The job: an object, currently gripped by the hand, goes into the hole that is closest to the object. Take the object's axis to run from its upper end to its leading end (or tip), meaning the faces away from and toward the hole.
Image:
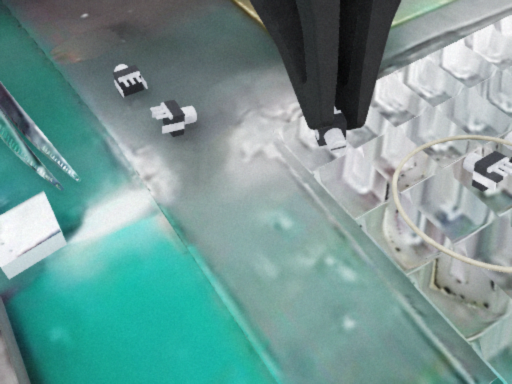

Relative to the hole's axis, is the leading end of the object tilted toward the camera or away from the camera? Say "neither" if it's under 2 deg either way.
Away

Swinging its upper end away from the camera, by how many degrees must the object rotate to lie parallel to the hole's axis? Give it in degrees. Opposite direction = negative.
6

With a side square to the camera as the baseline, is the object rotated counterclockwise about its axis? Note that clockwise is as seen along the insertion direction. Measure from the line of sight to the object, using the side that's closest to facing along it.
Yes

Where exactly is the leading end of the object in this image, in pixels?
[330, 138]

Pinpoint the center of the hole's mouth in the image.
[313, 140]

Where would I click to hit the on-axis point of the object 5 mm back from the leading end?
[330, 129]

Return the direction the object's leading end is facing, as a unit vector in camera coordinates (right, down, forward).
[0.08, 0.57, 0.82]

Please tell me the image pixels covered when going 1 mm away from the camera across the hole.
2.0

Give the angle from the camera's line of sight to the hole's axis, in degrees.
46 deg

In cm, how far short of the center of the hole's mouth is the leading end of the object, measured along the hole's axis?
0.2 cm

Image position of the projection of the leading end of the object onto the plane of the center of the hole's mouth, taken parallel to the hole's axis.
[329, 141]

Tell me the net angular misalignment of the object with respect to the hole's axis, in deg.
6 deg
